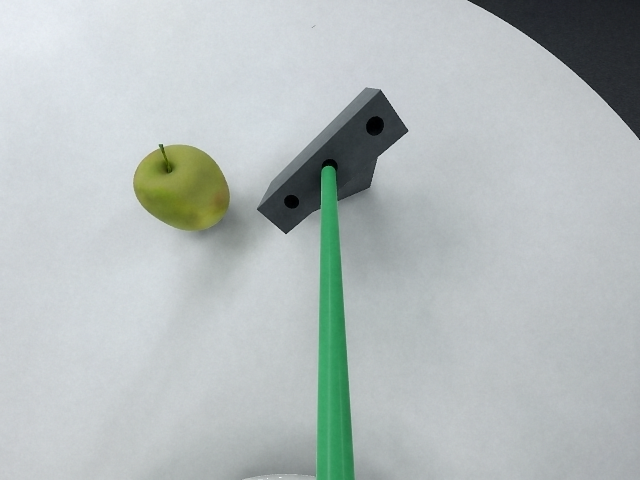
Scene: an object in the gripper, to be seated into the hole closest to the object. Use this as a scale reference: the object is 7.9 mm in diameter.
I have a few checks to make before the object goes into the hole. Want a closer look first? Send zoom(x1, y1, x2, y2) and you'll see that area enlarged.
zoom(290, 120, 390, 220)
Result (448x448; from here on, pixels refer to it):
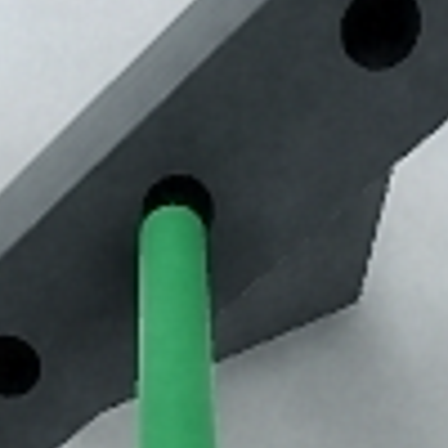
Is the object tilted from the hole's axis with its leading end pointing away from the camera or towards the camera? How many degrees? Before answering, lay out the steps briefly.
If it were straight, the object would be seen about 18° from end-on
It's seen about 29° from end-on
Its rear end leans 29 - 18 = 11° away from the camera, so its leading end points towards the camera
=> 11° towards
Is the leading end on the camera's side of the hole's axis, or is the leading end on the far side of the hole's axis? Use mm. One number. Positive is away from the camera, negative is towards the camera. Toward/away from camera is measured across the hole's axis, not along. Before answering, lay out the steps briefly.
Leading end at (172, 234), hole at (177, 211)
Gap along the axis ≈ 6.5 mm
Pushed straight in, it lands at (171, 218)
Its miss has a component of 6.7 px away from the camera
Scale that way ≈ 7.73 px/mm
Offset = 6.7 / 7.73 = 0.9 mm
=> +0.9
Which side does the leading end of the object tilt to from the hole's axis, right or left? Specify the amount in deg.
1° right
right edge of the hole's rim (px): (214, 209)
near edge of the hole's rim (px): (176, 174)
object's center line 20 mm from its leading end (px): (174, 325)
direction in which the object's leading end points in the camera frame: [0.01, -0.70, 0.71]
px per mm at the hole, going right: 7.8
